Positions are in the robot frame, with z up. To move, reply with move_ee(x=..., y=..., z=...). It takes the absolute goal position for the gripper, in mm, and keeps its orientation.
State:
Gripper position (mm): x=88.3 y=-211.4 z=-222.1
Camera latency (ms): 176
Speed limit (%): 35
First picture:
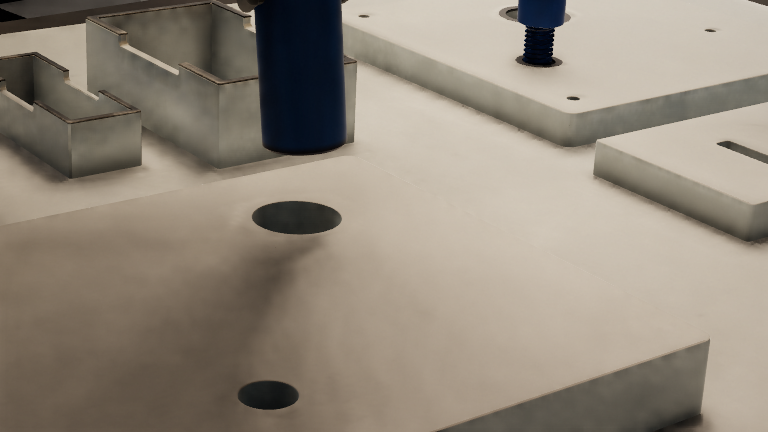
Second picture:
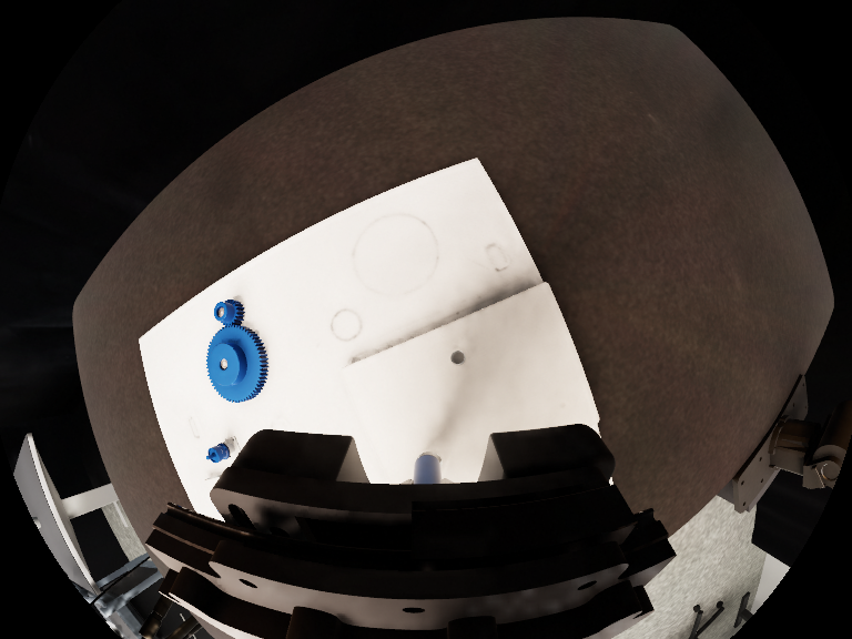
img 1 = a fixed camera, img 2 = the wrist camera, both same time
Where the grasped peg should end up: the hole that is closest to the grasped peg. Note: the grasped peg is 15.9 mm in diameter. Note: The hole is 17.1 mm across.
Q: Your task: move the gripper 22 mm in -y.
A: move_ee(x=88.3, y=-233.4, z=-222.1)
